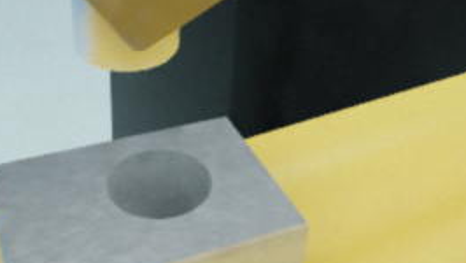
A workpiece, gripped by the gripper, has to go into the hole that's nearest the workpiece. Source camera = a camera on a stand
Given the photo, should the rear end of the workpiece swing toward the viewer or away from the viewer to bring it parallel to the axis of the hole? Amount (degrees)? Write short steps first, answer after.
If it were straight, the workpiece would be seen about 62° from end-on
It's seen about 61° from end-on
Its rear end leans 62 - 61 = 1° toward the viewer, so its lower end points away from the viewer
So: 1° away
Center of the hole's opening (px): (159, 181)
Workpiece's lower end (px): (127, 45)
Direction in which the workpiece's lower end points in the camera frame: [-0.07, 0.88, 0.47]
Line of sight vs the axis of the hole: 50°
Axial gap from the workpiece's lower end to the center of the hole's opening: 20.5 mm
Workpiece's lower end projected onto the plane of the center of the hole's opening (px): (129, 186)
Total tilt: 1°
